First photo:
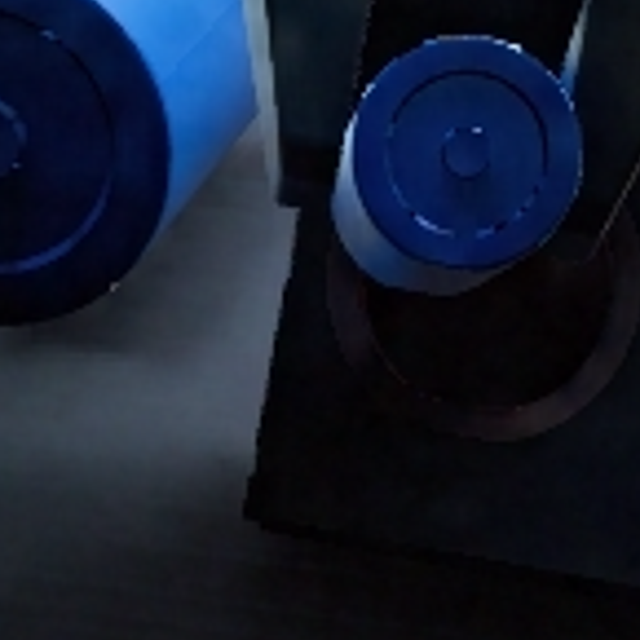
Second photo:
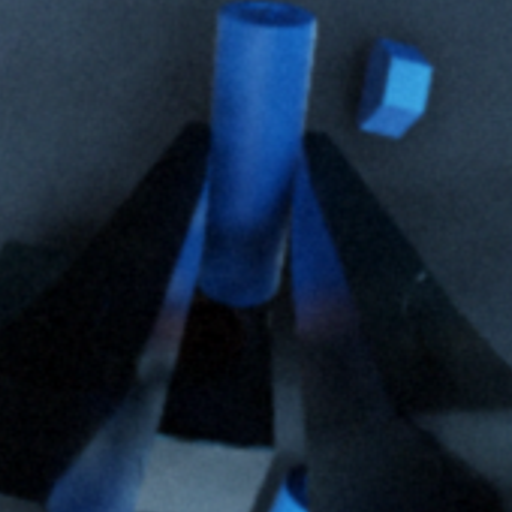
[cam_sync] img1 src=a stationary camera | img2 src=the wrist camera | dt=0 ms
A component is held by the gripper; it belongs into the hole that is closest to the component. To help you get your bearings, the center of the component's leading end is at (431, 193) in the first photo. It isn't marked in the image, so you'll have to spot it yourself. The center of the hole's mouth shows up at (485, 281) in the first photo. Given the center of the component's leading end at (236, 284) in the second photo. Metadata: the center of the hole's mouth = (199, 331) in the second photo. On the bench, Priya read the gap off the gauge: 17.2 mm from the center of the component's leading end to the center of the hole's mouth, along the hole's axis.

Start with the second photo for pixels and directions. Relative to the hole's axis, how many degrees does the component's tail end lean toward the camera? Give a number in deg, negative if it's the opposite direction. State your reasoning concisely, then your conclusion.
Leading end at (236, 284)
50 mm back along its center line: (266, 13)
If it were straight, that would be at (289, 13)
The difference has a component of 2.6 px toward the camera
At about 1.52 px/mm, that's 2.6 / 1.52 = 1.7 mm
Its tail end leans asin(1.7 / 50) = 2° that way, so its leading end points away from the camera
So: +2
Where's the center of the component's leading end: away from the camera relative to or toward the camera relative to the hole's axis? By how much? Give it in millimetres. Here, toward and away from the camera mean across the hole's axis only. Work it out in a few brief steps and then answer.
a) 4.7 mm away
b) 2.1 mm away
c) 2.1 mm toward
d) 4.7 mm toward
Leading end at (236, 284), hole at (199, 331)
Gap along the axis ≈ 17.2 mm
Pushed straight in, it lands at (221, 352)
Its miss has a component of 15.9 px toward the camera
Scale that way ≈ 3.35 px/mm
Offset = 15.9 / 3.35 = 4.7 mm
So: d
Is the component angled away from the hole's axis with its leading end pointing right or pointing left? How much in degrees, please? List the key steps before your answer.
Leading end at (236, 284)
50 mm back along its center line: (266, 13)
If it were straight, that would be at (289, 13)
The difference has a component of 22.9 px left
At about 6.76 px/mm, that's 22.9 / 6.76 = 3.4 mm
Its tail end leans asin(3.4 / 50) = 4° that way, so its leading end points right
So: right, 4°
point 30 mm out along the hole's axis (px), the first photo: (476, 273)
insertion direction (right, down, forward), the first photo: [0.03, -0.03, 1.00]
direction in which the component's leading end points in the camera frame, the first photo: [-0.04, -0.02, 1.00]
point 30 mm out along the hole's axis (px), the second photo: (224, 207)
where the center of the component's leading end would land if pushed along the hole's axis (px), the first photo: (438, 201)
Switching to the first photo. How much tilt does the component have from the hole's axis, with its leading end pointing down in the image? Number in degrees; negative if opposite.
+1
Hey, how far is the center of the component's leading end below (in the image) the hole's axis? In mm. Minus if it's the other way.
-6.0
